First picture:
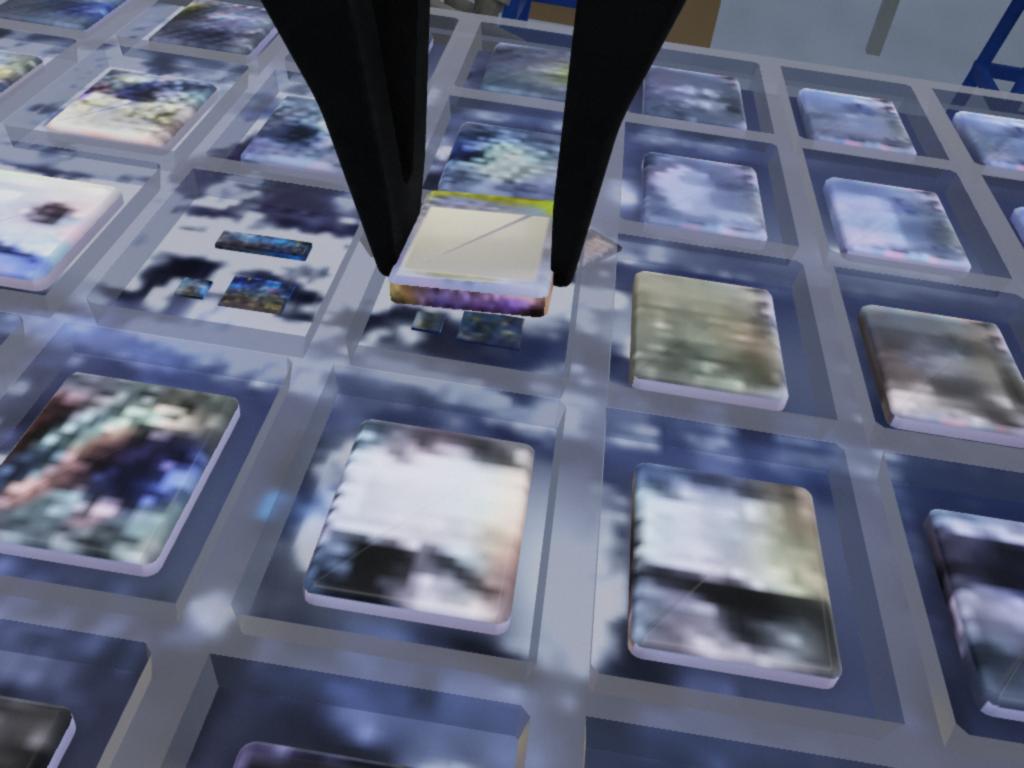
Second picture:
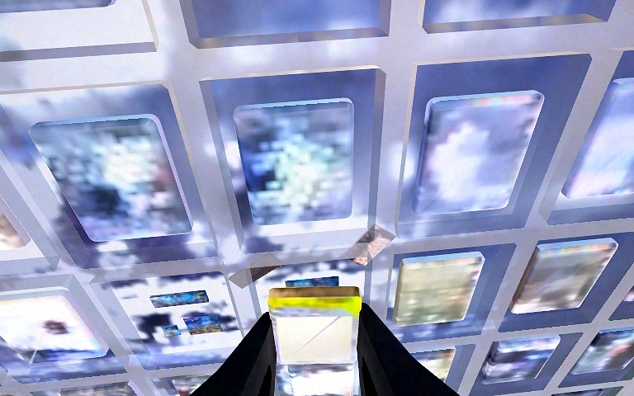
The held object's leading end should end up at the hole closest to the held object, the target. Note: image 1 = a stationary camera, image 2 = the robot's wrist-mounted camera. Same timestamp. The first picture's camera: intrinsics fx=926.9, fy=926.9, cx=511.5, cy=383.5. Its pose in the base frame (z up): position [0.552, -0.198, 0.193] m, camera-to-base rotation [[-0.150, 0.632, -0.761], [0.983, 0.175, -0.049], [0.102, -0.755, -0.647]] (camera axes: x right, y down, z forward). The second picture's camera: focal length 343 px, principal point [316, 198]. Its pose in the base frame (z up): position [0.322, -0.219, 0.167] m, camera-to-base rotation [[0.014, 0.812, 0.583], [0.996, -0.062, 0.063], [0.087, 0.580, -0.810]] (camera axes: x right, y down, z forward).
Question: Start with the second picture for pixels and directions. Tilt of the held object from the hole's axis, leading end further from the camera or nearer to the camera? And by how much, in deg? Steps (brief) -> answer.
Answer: If it were straight, the held object would be seen about 55° from end-on
It's seen about 54° from end-on
Its back end leans 55 - 54 = 1° nearer to the camera, so its leading end points further from the camera
So: 1° further

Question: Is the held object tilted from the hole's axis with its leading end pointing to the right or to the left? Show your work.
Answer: Leading end at [315, 320]
10 mm back along its center line: [315, 349]
If it were straight, that would be at [318, 350]
The difference has a component of 2.8 px to the left
At about 3.47 px/mm, that's 2.8 / 3.47 = 0.8 mm
Its back end leans asin(0.8 / 10) = 5° that way, so its leading end points to the right
So: right

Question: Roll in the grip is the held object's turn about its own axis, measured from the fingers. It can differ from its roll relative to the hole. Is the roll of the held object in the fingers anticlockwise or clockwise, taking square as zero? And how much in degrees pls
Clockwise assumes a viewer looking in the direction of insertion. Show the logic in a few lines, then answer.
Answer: Across its leading end, its midline runs from [273, 321] to [357, 319]
Square in the fingers, that would run from [273, 320] to [357, 319]
So it's rolled about 0°
So: 0°

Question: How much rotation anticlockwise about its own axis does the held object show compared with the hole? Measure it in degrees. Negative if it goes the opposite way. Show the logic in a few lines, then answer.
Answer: Across its leading end, its midline runs from [273, 321] to [357, 319]
Matched to the hole, that would run from [273, 321] to [357, 318]
So it's rolled about 1° clockwise
So: -1
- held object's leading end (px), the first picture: [482, 263]
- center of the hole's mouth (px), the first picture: [477, 279]
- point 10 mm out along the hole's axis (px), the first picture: [482, 230]
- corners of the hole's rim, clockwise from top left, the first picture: [403, 200], [587, 228], [569, 378], [342, 342]
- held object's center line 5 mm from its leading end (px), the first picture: [482, 237]
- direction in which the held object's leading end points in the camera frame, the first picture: [-0.02, 0.78, 0.62]
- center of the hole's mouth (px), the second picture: [313, 312]
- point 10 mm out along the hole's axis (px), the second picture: [315, 341]
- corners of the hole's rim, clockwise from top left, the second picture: [244, 268], [373, 256], [366, 347], [265, 357]
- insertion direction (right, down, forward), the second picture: [-0.09, -0.58, 0.81]
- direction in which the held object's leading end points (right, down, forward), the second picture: [0.00, -0.56, 0.83]
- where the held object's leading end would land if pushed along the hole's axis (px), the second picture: [314, 311]
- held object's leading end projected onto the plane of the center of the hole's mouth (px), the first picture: [481, 278]
